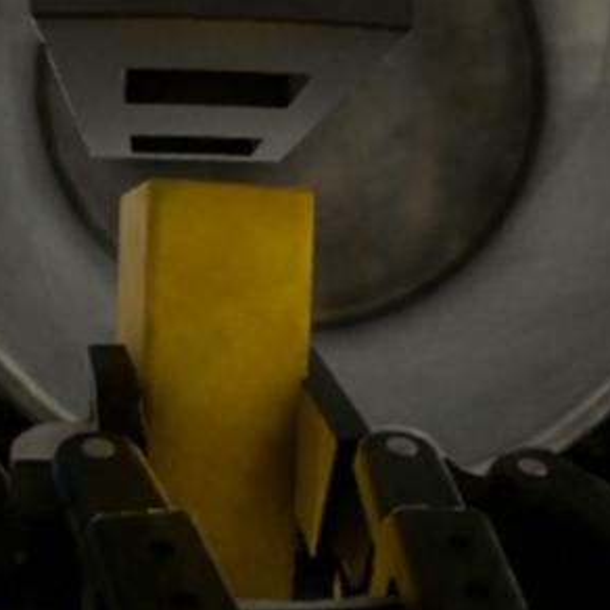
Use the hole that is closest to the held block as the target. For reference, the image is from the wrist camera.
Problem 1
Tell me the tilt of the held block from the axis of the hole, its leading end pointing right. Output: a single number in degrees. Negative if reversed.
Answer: +1
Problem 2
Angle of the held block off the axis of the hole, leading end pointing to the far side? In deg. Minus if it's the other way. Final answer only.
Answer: +1
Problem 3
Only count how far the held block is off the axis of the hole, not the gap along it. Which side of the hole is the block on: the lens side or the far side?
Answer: the lens side
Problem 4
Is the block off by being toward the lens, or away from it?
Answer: Toward the lens, 8 mm.
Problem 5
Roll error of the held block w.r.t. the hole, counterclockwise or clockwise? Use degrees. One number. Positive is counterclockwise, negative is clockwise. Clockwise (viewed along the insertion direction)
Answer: -11
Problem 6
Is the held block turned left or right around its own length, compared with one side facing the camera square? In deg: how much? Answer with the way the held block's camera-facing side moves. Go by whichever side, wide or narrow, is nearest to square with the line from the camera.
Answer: Right, 15 deg
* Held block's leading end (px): [212, 191]
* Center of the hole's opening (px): [211, 89]
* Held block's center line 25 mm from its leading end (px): [207, 334]
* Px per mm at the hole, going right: 5.5
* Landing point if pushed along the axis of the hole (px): [212, 80]
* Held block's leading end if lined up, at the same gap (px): [210, 195]
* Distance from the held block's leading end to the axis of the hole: 8 mm
